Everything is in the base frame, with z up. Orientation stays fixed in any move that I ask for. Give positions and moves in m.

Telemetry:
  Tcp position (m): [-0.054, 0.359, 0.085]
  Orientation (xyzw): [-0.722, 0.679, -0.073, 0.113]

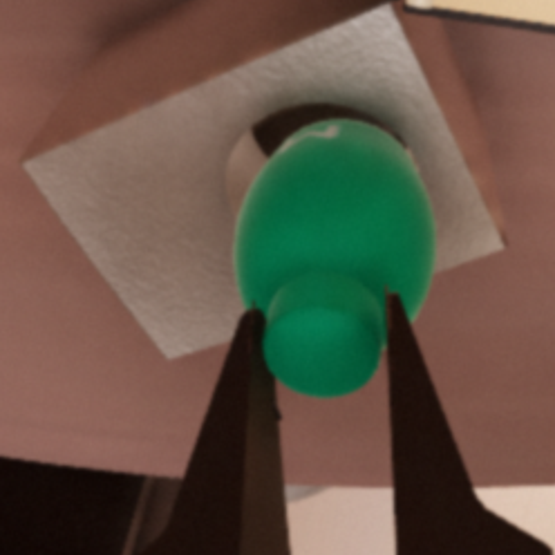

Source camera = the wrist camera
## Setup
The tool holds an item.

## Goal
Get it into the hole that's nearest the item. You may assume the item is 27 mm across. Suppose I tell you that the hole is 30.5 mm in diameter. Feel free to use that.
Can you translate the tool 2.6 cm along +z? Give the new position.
[-0.054, 0.359, 0.111]
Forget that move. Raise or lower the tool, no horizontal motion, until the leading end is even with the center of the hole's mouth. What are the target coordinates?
[-0.054, 0.359, 0.083]
